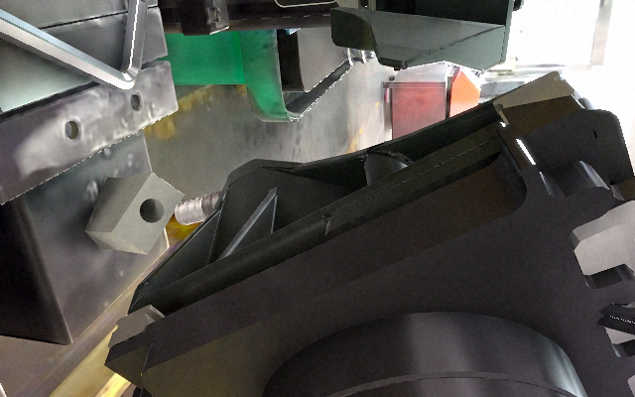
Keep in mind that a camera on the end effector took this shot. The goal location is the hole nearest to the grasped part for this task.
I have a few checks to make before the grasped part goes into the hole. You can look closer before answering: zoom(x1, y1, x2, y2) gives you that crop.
zoom(110, 140, 250, 280)
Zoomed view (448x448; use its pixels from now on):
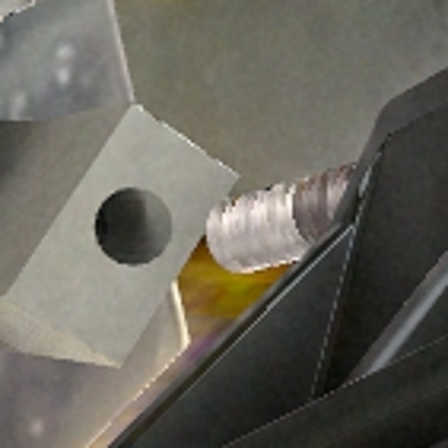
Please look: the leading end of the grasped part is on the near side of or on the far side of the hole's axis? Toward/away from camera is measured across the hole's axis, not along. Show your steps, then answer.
Leading end at [232, 236], hole at [133, 226]
Gap along the axis ≈ 21.0 mm
Pushed straight in, it lands at [170, 238]
Its miss has a component of 36.2 px to the far side
Scale that way ≈ 7.16 px/mm
Offset = 36.2 / 7.16 = 5.1 mm
Answer: Far side
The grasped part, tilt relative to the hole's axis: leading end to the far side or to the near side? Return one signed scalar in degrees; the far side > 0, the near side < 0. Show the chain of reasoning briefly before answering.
If it were straight, the grasped part would be seen about 23° from end-on
It's seen about 39° from end-on
Its rear end leans 39 - 23 = 16° to the far side, so its leading end points to the near side
Answer: -16
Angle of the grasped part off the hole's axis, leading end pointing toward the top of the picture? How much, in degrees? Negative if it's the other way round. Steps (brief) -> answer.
Leading end at [232, 236]
10 mm back along its center line: [283, 223]
If it were straight, that would be at [265, 236]
The difference has a component of 12.1 px toward the top of the picture
At about 8.09 px/mm, that's 12.1 / 8.09 = 1.5 mm
Its rear end leans asin(1.5 / 10) = 9° that way, so its leading end points toward the bottom of the picture
Answer: -9
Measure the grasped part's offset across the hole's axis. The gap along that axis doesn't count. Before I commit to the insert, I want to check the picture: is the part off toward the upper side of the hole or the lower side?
It's off toward the lower side in the picture.
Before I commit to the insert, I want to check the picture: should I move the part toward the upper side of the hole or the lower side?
Move it toward the upper side in the picture.
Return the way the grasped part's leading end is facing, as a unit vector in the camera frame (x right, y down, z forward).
[-0.79, 0.19, 0.58]
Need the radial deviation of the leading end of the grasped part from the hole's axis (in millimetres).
5.4
